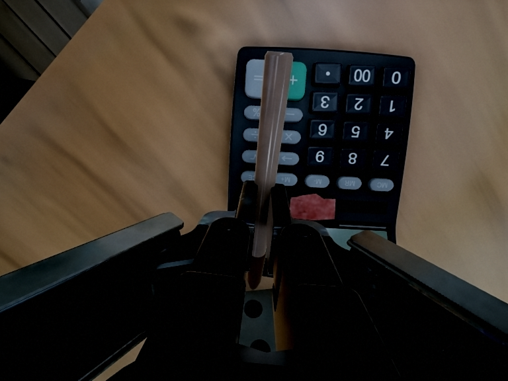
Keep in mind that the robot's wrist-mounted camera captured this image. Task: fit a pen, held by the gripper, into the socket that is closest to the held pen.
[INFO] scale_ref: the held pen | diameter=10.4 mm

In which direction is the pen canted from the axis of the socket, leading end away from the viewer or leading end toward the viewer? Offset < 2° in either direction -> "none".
none

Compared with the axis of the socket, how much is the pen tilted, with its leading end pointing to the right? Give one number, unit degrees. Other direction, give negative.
0

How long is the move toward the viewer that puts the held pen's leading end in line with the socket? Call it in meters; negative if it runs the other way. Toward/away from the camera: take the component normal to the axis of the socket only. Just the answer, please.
0.000
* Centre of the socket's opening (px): [253, 308]
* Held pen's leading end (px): [252, 288]
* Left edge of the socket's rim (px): [243, 307]
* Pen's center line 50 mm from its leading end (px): [259, 229]
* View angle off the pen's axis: 35°
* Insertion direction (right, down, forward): [-0.08, 0.85, 0.52]
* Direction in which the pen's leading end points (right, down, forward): [-0.07, 0.85, 0.52]
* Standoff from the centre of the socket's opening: 0.022 m
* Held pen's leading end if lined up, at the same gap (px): [255, 289]
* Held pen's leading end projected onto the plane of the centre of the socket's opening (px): [250, 308]
